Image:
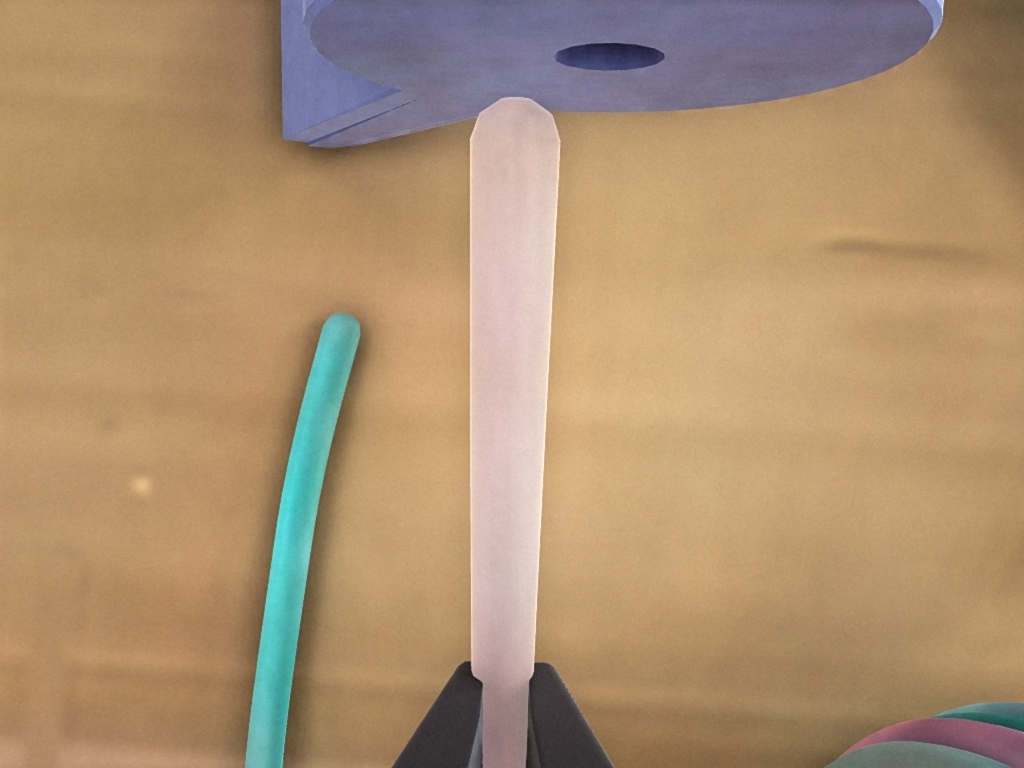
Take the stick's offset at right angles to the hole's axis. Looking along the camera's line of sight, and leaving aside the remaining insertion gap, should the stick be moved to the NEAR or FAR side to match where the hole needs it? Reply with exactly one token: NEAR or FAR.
FAR
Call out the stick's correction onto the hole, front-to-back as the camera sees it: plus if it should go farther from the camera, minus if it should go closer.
+5 mm
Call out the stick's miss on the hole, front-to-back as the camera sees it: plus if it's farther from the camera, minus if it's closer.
-5 mm
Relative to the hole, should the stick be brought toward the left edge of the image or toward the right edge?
It should be brought toward the right edge.
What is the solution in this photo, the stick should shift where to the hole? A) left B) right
B
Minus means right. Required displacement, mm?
-8 mm
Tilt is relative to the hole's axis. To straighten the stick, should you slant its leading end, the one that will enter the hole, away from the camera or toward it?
away
